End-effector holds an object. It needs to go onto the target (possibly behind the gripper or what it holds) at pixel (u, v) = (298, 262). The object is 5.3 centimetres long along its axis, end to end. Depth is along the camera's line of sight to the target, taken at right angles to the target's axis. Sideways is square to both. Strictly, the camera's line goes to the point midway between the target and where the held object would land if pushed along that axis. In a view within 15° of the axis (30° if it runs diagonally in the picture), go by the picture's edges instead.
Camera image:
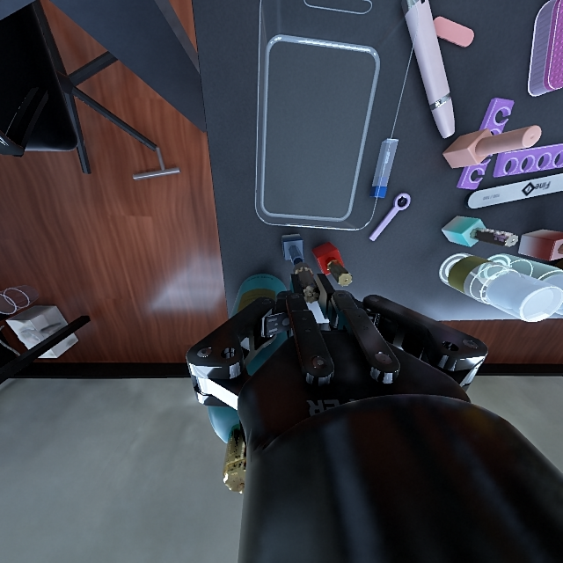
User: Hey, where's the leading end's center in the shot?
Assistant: [301, 269]

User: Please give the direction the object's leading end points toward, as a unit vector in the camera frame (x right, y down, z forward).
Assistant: [-0.05, -0.42, 0.90]

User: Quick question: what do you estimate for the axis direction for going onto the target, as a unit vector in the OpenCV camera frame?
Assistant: [-0.04, -0.40, 0.92]

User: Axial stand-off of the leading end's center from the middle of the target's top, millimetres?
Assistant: Unclear at this size: probably 6 to 29 mm. A closer look would settle it.

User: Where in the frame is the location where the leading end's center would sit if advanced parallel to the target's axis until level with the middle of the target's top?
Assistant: [299, 264]

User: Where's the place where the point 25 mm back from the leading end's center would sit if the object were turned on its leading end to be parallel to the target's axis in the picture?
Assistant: [305, 279]

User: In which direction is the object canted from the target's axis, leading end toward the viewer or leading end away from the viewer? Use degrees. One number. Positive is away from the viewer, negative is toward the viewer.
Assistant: -2

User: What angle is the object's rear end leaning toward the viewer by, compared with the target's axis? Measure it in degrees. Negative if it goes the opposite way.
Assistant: -2

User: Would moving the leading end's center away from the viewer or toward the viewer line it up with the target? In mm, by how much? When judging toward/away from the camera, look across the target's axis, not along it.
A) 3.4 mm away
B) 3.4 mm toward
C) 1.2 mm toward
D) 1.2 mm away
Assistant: B

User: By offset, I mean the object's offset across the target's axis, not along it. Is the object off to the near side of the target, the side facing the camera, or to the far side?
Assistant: far
